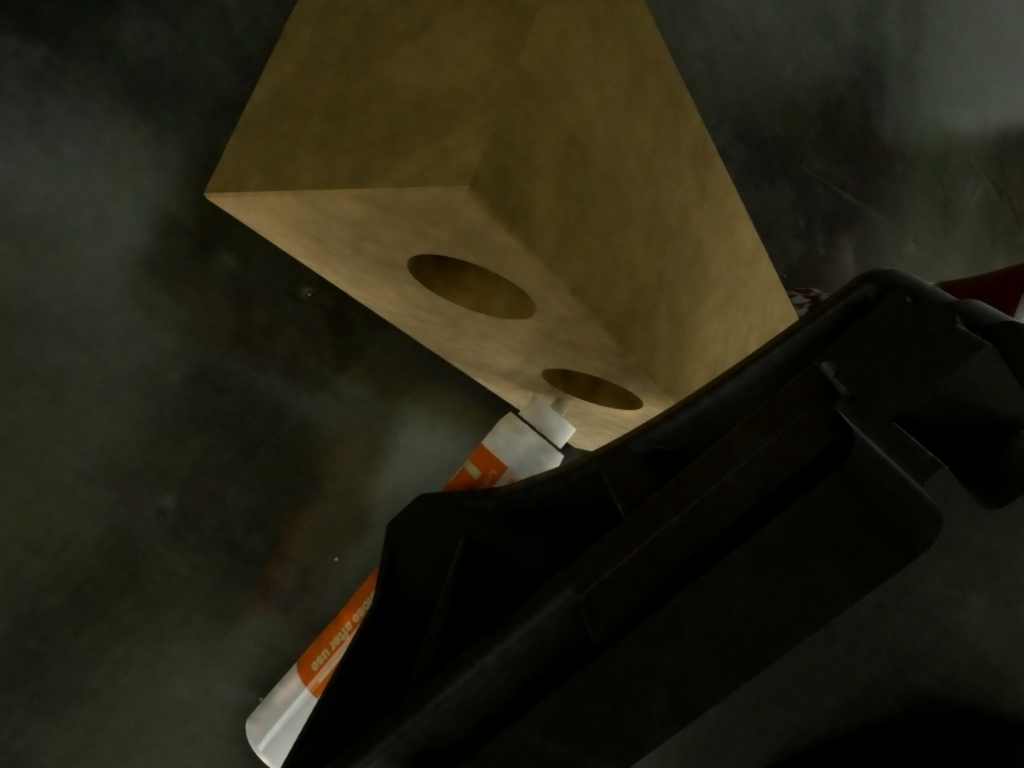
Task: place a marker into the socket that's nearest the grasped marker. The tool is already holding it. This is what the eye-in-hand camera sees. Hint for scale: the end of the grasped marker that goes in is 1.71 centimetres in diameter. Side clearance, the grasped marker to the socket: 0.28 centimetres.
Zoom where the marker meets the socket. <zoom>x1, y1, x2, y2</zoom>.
<zoom>470, 280, 710, 520</zoom>
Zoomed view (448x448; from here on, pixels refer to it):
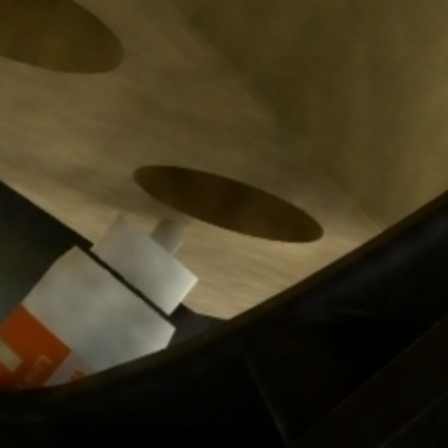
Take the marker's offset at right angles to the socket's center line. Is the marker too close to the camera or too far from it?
Too far
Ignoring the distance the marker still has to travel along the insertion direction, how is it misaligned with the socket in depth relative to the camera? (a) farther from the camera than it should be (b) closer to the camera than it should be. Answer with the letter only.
a
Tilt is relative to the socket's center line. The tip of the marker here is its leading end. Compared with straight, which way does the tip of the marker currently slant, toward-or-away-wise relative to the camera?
Toward the camera
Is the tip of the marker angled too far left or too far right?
Too far right
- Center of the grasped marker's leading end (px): (180, 221)
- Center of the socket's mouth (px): (227, 205)
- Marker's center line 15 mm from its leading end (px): (101, 316)
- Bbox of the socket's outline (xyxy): [133, 165, 323, 242]
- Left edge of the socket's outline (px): (132, 174)
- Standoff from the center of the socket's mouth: 1.3 mm
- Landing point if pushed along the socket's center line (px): (183, 211)
